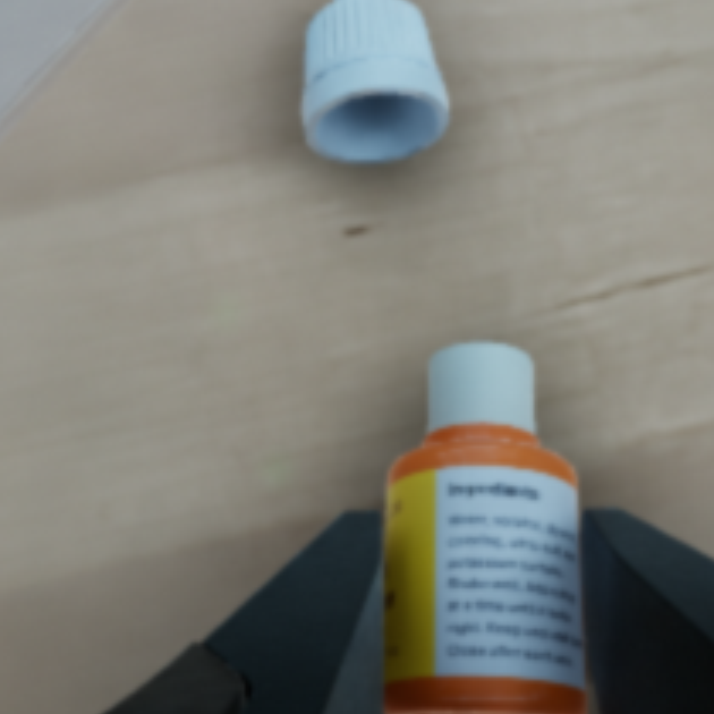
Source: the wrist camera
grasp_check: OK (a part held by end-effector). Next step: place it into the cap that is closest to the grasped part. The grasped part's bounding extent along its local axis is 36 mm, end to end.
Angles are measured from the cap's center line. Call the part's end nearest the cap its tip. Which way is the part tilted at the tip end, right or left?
Right
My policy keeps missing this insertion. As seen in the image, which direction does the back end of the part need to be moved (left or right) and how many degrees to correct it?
Right, 7 degrees
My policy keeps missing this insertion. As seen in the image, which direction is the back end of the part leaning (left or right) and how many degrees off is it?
Left, 7 degrees
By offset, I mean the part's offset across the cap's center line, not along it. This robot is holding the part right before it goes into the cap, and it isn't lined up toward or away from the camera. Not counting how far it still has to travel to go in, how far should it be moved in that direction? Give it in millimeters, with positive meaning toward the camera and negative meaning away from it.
-1.9 mm
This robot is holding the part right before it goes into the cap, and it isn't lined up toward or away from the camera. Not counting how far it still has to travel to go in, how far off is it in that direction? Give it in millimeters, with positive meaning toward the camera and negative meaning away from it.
+1.9 mm
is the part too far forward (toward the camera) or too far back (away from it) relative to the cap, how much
too far forward, 1.9 mm
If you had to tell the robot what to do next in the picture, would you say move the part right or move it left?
I'd say move it left.
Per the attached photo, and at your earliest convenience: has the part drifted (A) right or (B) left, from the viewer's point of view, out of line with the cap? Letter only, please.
A
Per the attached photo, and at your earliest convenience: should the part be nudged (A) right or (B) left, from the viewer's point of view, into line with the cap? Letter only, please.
B
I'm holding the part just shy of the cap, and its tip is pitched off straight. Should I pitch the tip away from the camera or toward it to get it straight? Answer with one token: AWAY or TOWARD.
TOWARD
